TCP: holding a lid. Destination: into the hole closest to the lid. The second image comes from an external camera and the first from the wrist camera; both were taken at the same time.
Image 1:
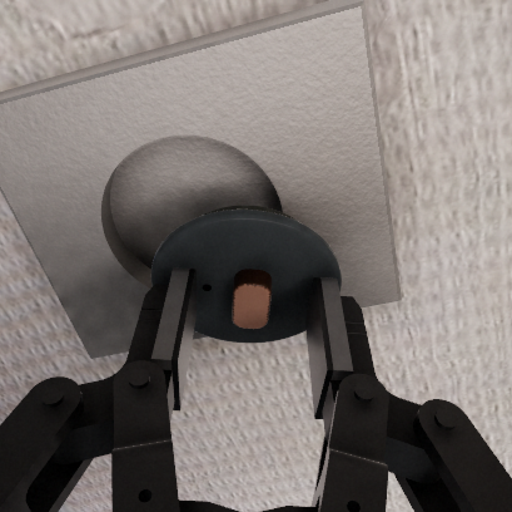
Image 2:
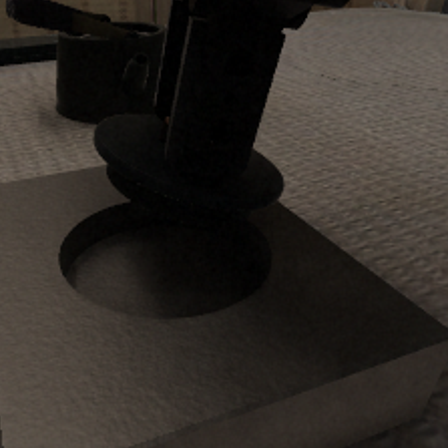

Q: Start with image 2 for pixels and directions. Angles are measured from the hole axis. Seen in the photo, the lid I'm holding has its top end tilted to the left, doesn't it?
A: No

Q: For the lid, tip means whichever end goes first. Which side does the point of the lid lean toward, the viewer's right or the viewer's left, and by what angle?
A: The viewer's left, 15.7°

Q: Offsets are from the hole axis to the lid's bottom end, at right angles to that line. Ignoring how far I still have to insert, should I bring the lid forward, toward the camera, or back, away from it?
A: I should bring it forward.

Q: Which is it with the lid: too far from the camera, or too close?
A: Too far from the camera, 20.4 mm.

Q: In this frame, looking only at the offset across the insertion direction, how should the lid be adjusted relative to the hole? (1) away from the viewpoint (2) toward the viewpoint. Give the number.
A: 2

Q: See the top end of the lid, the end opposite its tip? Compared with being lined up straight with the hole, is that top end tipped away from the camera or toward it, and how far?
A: Away from the camera, 2.2 degrees.

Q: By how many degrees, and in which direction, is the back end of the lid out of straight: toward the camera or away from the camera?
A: 2.2°, away from the camera

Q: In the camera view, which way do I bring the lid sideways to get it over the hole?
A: To the left
